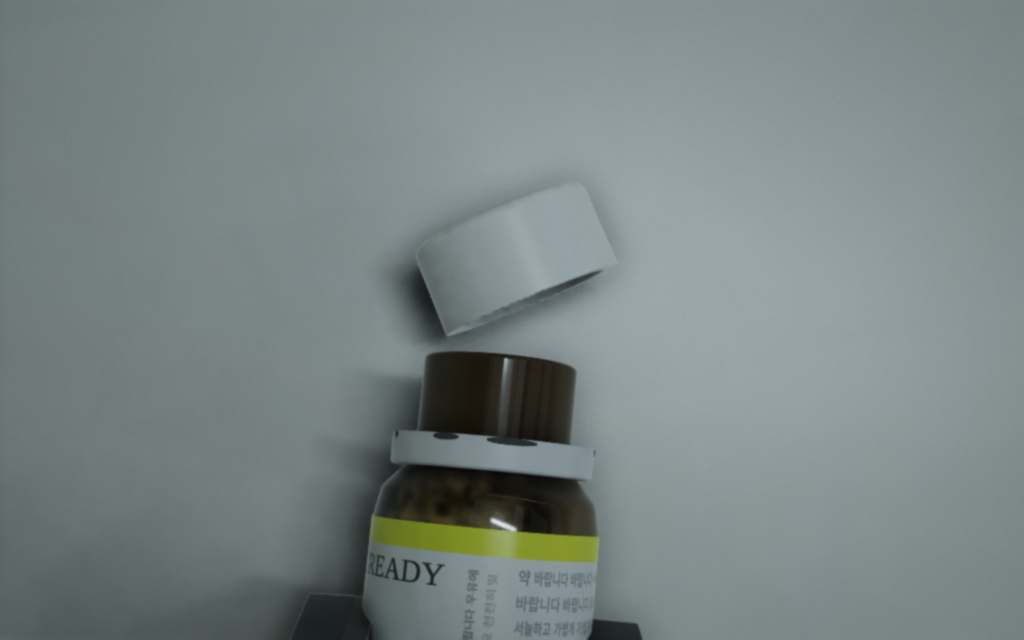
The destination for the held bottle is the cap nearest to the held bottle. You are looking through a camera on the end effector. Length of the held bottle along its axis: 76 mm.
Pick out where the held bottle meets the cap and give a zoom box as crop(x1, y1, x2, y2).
crop(290, 130, 800, 640)
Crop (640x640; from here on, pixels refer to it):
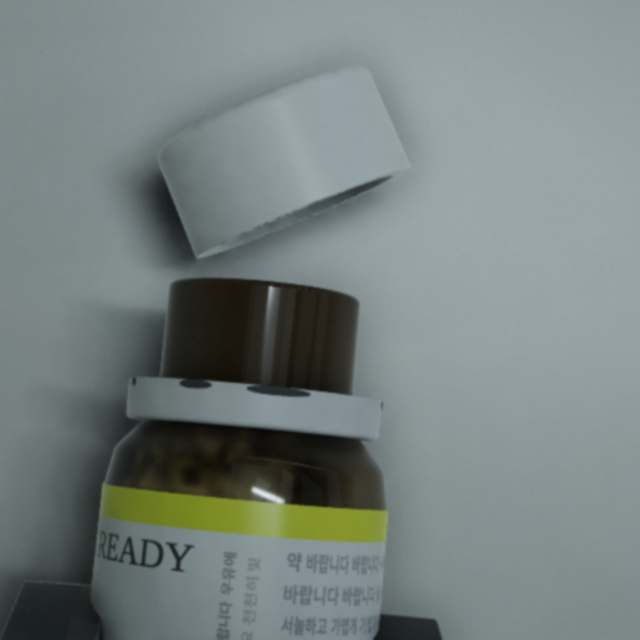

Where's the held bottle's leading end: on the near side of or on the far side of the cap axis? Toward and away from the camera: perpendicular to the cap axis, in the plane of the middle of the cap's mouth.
near side

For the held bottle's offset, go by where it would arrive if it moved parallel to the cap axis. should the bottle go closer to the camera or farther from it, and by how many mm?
farther from the camera, 10 mm

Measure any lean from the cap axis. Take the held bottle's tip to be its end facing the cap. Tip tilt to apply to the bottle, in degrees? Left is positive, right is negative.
+28°

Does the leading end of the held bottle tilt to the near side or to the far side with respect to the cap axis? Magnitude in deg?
far side, 7 deg

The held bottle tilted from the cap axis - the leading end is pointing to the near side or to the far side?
far side

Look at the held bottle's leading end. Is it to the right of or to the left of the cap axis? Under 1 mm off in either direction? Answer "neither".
left

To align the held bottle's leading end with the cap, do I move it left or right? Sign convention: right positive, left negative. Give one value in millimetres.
6

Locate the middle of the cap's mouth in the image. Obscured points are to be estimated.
[304, 213]

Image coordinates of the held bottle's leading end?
[264, 291]

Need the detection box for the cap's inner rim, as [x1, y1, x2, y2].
[214, 175, 393, 250]

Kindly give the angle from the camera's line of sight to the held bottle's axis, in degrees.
84 deg

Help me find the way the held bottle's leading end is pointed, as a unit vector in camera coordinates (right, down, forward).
[0.09, -0.98, 0.15]

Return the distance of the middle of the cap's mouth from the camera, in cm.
13.7 cm

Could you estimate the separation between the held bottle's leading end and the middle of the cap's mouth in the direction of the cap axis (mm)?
5 mm

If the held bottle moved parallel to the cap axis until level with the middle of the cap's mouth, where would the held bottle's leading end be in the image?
[240, 233]
